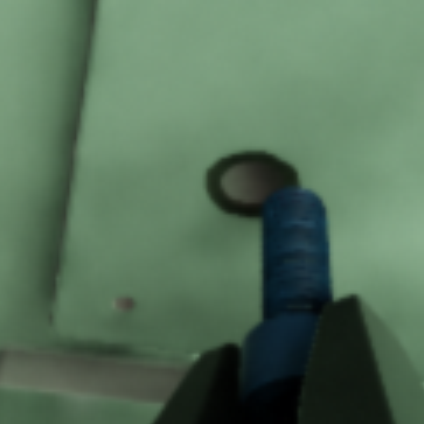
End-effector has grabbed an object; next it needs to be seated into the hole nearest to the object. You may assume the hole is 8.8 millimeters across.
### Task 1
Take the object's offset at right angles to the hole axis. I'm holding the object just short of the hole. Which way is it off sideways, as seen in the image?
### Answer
Right.
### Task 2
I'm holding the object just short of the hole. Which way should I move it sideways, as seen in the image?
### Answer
Left.
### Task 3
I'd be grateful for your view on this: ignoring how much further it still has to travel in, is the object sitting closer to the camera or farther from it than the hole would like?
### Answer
closer
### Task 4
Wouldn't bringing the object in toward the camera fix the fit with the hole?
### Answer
No
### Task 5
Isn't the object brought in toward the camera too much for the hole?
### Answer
Yes
